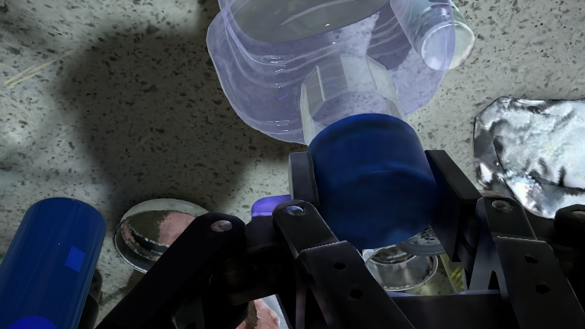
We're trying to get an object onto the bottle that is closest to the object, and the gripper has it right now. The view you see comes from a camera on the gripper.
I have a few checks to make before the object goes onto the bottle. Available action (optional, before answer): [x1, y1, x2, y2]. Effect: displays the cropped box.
[250, 50, 450, 250]
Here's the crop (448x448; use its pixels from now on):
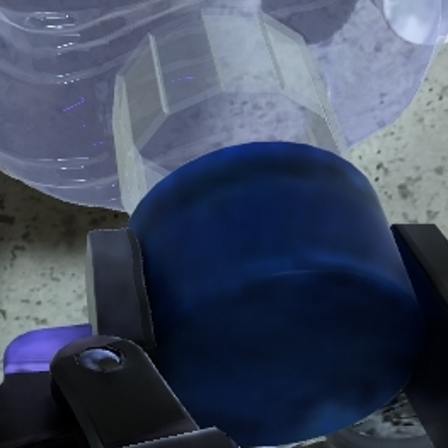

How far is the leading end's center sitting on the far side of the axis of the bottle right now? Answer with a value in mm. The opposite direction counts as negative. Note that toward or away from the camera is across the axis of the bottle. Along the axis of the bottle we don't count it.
9.6

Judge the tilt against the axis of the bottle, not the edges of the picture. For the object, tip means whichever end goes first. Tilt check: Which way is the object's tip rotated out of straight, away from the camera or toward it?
The tip is rotated 6.0° toward the camera.

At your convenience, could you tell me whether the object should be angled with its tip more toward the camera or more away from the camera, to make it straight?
Away
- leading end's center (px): (249, 236)
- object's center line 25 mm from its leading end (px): (279, 360)
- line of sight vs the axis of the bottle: 38.6 degrees
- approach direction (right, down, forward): [-0.06, -0.66, 0.75]
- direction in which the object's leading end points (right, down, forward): [-0.08, -0.73, 0.68]
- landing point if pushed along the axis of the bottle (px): (246, 226)
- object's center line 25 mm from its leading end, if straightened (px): (278, 349)
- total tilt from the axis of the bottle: 6.0 degrees
